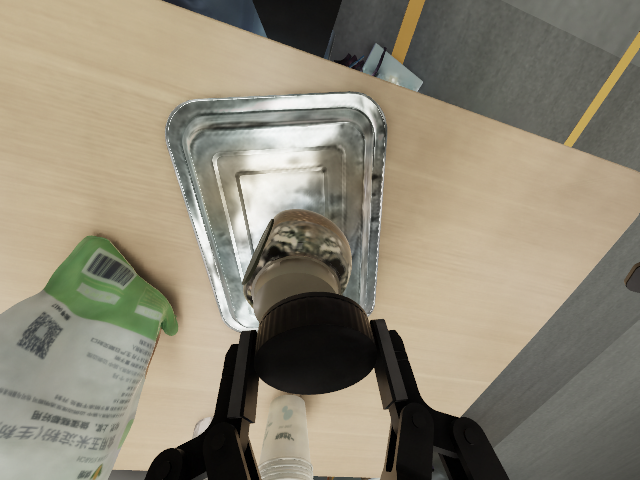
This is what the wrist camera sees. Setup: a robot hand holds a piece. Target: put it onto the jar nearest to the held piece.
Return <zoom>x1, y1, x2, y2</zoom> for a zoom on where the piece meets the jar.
<zoom>210, 230, 400, 420</zoom>
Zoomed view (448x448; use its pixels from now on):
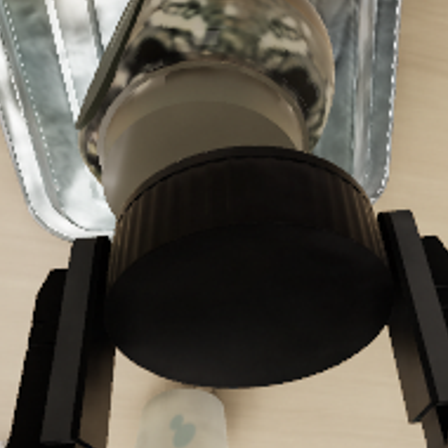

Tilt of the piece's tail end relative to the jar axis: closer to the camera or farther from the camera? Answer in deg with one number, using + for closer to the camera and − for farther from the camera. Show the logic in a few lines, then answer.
If it were straight, the piece would be seen about 48° from end-on
It's seen about 54° from end-on
Its tail end leans 54 - 48 = 6° farther from the camera, so its leading end points closer to the camera
=> -6
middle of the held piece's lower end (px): (246,238)
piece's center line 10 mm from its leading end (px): (248,276)
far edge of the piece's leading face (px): (244,311)
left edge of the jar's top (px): (101,187)
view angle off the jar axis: 42 deg
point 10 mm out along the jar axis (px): (203,211)
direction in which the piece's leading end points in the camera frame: [-0.07, -0.53, 0.84]
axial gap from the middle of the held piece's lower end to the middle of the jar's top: 19.3 mm
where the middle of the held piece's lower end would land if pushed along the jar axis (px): (243,183)
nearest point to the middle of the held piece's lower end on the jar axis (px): (202,239)
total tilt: 6 deg
